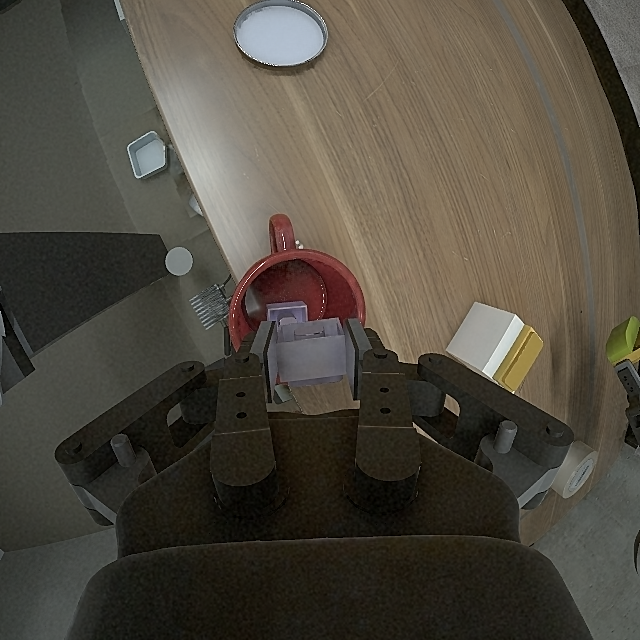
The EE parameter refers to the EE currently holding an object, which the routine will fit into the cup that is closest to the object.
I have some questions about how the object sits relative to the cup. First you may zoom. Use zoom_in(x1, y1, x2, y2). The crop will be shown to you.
zoom_in(180, 180, 420, 420)
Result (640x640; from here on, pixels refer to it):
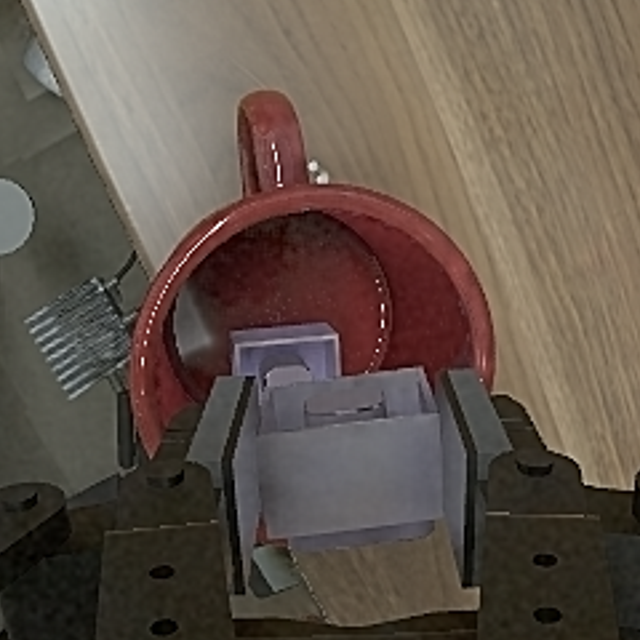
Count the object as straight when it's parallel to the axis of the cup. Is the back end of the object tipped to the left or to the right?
left
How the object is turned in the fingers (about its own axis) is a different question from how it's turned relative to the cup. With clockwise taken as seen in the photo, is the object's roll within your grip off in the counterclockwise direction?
Yes
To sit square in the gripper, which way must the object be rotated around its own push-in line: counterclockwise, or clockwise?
It must be rotated clockwise, by 5.8 degrees.
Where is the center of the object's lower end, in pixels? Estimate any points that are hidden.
[349, 421]
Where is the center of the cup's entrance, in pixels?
[320, 375]
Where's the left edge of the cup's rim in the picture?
[150, 385]
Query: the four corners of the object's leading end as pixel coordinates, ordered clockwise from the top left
[265, 386], [422, 366], [432, 455], [279, 474]
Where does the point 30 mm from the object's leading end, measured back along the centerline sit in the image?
[351, 474]
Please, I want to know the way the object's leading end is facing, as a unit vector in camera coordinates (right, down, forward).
[-0.04, -0.25, 0.97]
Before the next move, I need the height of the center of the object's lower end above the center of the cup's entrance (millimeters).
38 mm
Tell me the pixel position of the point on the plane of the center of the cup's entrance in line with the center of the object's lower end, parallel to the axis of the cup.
[316, 376]
